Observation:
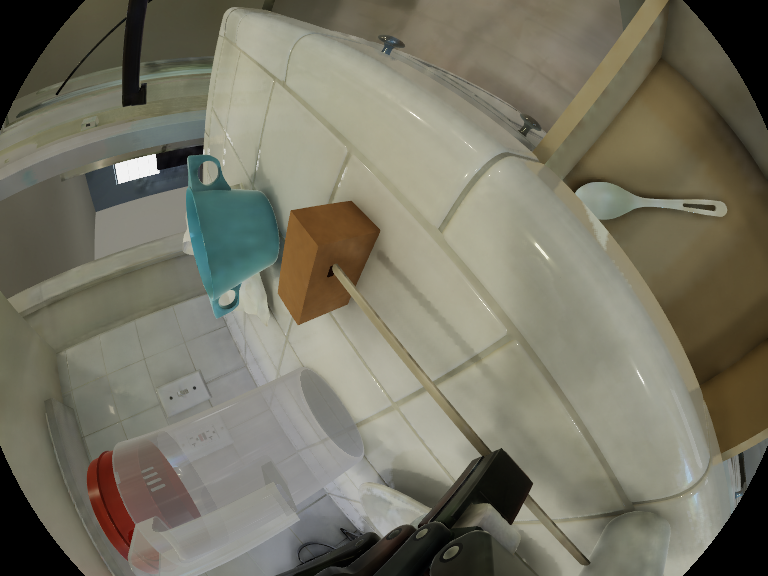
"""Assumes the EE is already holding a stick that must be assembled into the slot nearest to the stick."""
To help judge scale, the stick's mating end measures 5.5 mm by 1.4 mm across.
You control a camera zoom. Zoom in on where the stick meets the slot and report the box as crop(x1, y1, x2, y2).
crop(290, 220, 390, 320)
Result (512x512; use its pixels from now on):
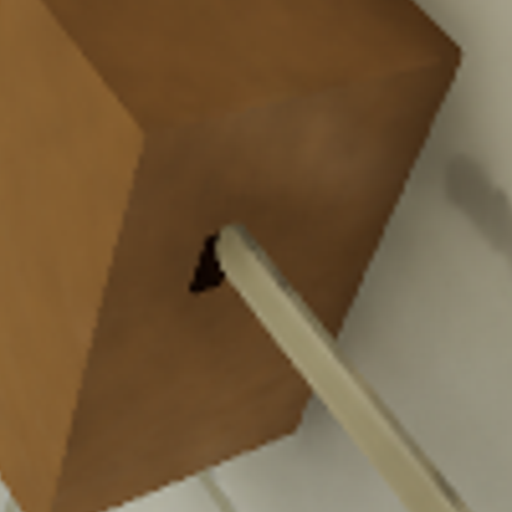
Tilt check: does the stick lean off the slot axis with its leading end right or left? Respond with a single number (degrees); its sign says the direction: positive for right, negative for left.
0
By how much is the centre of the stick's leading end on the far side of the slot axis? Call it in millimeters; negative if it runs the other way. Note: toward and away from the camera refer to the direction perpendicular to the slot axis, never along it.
-8
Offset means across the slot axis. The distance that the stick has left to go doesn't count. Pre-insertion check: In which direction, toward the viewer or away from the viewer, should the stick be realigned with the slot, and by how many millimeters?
Away from the viewer, 8 mm
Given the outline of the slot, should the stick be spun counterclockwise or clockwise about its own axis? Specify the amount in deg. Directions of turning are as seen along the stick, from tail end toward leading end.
Can't tell exactly from this view: probably between 11° clockwise and 27° counterclockwise. A closer look or another angle would help.
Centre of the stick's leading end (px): (224, 237)
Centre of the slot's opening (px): (214, 261)
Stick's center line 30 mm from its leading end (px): (432, 502)
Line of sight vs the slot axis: 61°
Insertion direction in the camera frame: [-0.61, -0.71, 0.35]
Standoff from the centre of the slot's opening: 3 mm
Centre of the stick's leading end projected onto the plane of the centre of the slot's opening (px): (204, 211)
